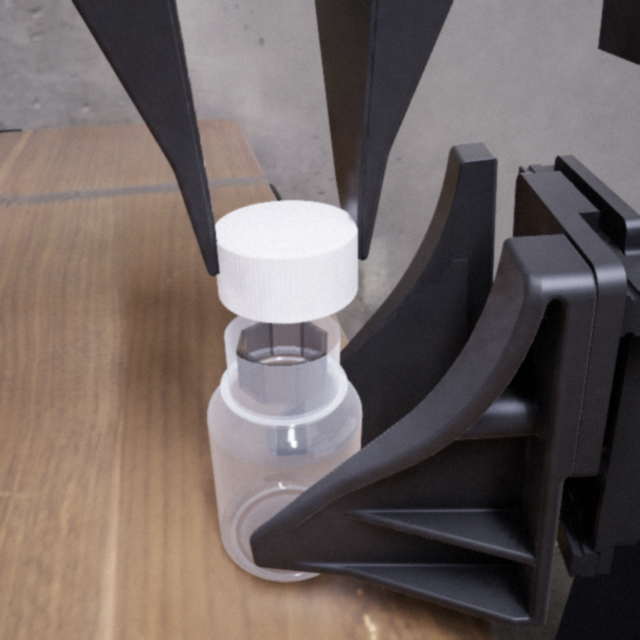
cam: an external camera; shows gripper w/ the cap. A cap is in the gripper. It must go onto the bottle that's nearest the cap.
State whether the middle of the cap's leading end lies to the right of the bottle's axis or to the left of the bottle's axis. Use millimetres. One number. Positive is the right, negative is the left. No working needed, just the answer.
2

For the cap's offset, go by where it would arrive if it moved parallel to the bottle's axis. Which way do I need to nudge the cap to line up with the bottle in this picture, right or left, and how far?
Left, 2 mm

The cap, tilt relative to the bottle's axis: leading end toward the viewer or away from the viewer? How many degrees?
0°

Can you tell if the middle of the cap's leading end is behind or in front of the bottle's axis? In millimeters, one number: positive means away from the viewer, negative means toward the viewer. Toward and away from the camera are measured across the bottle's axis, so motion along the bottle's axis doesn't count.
2

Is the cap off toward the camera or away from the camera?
away from the camera

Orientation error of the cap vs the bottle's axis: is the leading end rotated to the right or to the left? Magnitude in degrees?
right, 1°
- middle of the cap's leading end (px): [288, 287]
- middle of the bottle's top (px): [282, 340]
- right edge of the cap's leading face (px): [357, 284]
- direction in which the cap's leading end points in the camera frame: [0.02, 0.86, 0.52]
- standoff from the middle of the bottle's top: 15 mm
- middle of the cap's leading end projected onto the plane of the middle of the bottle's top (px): [289, 336]
